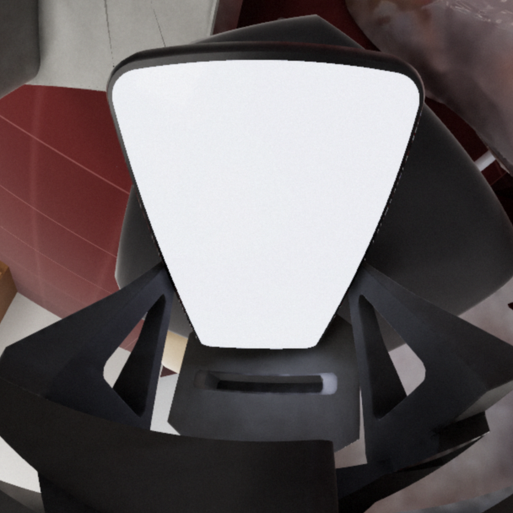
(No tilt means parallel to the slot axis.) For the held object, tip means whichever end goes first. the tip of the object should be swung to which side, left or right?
right
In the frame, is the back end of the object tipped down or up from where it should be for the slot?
down
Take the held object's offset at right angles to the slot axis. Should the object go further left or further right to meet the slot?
left
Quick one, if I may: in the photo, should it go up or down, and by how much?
Down, 24.5 mm
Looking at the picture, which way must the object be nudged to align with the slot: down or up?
Down
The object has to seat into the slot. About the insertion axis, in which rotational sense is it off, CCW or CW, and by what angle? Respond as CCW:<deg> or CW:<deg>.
CCW:5
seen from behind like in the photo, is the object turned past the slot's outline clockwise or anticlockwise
anticlockwise
